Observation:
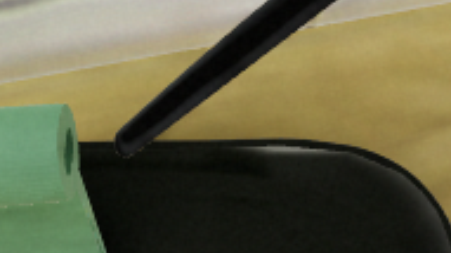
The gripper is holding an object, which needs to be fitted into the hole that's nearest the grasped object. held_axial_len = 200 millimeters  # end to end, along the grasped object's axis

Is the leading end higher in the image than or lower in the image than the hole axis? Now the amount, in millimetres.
lower, 0.2 mm
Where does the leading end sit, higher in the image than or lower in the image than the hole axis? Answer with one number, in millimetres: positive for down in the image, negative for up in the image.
0.2
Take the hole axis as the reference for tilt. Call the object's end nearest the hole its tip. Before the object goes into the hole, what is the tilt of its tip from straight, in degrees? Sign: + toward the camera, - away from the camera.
-22.9°
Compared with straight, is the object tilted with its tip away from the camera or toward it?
It's tilted with its tip away from the camera.
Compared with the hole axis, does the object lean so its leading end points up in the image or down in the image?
down
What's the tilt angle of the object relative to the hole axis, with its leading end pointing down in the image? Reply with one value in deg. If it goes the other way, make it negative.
31.6
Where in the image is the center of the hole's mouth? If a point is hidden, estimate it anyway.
(69, 151)
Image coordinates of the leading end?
(116, 149)
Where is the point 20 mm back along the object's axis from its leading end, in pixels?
(234, 56)
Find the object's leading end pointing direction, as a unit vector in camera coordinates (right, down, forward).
[-0.79, 0.60, 0.15]
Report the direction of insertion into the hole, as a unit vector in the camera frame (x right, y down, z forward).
[-0.98, 0.07, -0.18]
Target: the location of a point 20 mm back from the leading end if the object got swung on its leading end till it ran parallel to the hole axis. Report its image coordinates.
(267, 137)
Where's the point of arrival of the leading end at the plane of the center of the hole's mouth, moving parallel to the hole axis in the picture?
(60, 153)
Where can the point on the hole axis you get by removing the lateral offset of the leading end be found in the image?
(121, 147)
